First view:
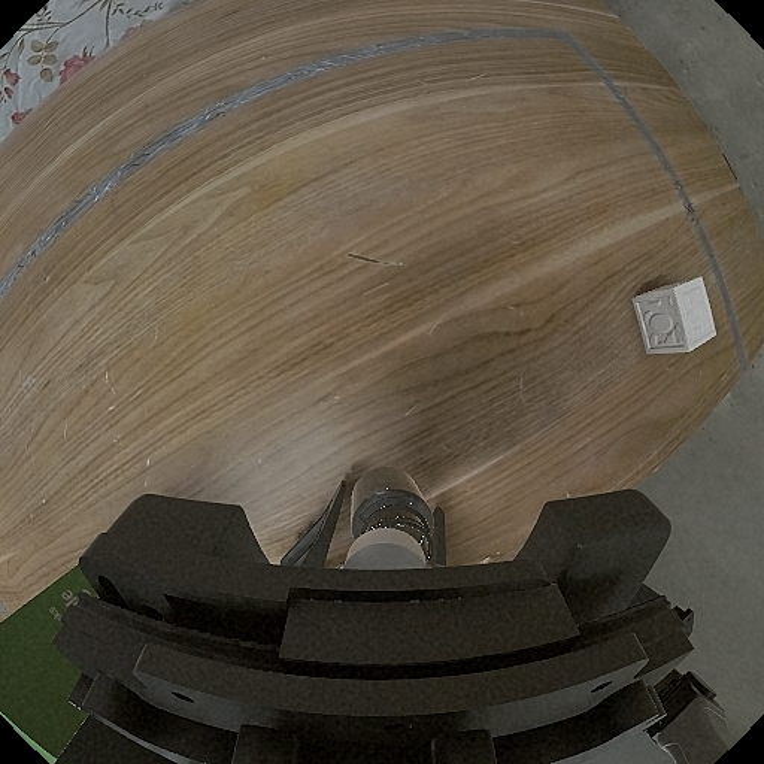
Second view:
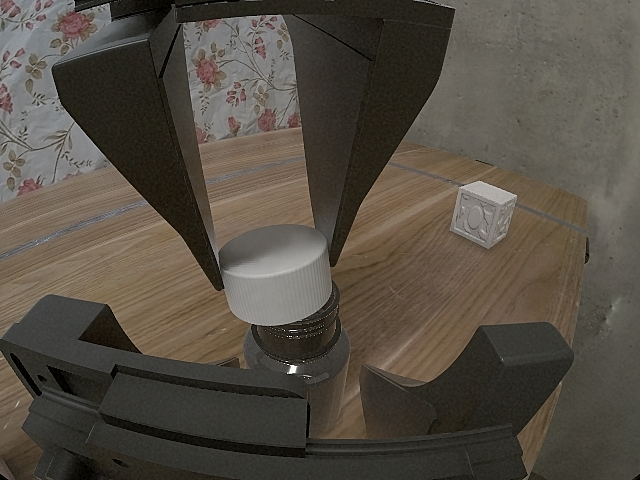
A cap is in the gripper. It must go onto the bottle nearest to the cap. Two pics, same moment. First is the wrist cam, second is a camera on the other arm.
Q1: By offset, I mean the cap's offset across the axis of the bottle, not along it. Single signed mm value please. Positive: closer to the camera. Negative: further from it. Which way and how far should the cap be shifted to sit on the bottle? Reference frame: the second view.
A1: -5.0
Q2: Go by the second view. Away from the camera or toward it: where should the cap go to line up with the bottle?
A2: Away from it
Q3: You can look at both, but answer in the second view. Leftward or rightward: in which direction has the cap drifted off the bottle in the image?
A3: Leftward
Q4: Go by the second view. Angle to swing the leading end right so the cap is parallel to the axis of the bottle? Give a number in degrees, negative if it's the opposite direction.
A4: -8
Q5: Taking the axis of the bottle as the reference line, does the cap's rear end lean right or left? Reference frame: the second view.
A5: left
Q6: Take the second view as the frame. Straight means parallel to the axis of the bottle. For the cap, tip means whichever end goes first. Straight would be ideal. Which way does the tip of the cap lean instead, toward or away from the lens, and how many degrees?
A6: Toward the lens, 4°
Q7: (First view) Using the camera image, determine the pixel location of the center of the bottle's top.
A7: x=399, y=552
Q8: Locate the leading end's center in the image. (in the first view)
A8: x=385, y=563
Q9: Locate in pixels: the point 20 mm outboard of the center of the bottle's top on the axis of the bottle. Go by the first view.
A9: x=405, y=574
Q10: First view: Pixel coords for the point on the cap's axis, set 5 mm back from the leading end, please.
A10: x=385, y=567
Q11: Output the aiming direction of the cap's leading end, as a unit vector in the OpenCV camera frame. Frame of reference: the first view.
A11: [0.04, 0.07, 1.00]
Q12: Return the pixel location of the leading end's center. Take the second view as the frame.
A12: x=279, y=291
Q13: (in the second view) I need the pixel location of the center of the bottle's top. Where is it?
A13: x=296, y=291
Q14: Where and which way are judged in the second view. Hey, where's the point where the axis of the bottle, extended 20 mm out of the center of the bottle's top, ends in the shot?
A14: x=295, y=244
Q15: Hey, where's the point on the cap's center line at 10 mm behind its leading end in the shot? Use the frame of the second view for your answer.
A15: x=274, y=267
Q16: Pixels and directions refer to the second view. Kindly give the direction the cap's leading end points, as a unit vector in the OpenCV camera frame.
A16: [0.10, 0.90, 0.43]
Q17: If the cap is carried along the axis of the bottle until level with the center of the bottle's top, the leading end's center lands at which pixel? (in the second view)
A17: x=280, y=299
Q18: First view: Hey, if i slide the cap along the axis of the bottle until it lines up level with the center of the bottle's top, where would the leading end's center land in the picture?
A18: x=385, y=559
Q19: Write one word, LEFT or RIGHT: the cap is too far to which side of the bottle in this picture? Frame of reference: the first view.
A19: LEFT
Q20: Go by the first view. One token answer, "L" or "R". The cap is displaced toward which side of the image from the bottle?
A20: L
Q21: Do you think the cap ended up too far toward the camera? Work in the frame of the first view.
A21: No
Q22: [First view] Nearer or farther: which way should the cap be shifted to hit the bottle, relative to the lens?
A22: Nearer
